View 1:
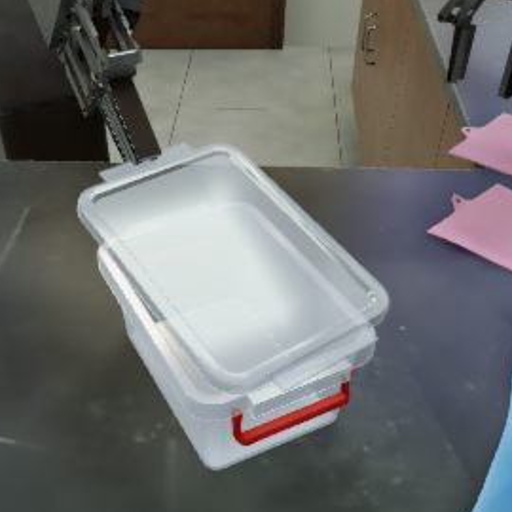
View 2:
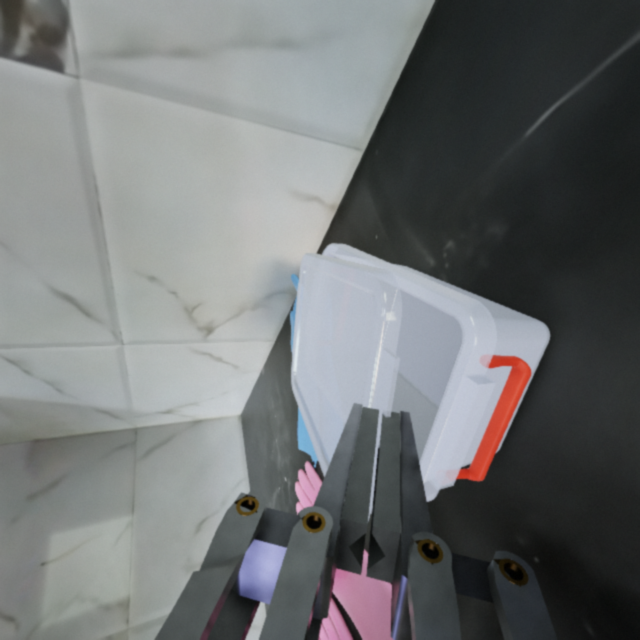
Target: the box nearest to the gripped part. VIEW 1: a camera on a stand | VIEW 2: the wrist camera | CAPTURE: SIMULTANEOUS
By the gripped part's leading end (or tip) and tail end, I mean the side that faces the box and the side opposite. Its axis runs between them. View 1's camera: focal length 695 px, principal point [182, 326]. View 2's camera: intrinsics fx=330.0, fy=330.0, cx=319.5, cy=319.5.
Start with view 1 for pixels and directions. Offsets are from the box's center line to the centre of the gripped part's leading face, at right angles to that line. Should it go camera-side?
Yes.

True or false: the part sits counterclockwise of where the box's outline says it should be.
True.

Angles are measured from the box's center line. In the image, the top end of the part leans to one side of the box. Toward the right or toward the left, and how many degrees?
Toward the right, 7°

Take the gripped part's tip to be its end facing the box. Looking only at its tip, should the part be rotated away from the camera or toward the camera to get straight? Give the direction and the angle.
Toward the camera, 8°

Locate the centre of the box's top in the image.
[225, 286]

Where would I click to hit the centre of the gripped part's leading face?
[226, 255]

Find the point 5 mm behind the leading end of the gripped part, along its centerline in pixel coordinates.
[227, 250]

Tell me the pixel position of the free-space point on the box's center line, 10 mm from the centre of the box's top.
[225, 276]

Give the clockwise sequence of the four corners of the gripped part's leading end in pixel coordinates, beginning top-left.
[66, 203], [226, 144], [400, 312], [226, 407]

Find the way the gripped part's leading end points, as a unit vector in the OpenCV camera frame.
[-0.07, 0.61, 0.79]

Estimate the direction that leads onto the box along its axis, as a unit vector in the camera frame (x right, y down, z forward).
[0.05, 0.72, 0.69]

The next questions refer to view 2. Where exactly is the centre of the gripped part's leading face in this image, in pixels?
[328, 353]

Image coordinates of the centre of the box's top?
[357, 349]

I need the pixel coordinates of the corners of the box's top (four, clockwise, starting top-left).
[319, 238], [503, 321], [420, 532], [299, 361]

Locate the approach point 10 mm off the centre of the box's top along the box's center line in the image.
[347, 350]

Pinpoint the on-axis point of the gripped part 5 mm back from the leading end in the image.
[322, 353]

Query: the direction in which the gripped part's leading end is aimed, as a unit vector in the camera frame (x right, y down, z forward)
[0.97, 0.04, 0.26]

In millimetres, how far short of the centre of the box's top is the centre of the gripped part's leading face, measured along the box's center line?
26.9 mm

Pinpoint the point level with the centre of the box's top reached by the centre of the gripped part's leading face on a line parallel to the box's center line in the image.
[358, 352]

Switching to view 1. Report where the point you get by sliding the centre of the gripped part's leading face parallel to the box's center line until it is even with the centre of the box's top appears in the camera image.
[226, 284]
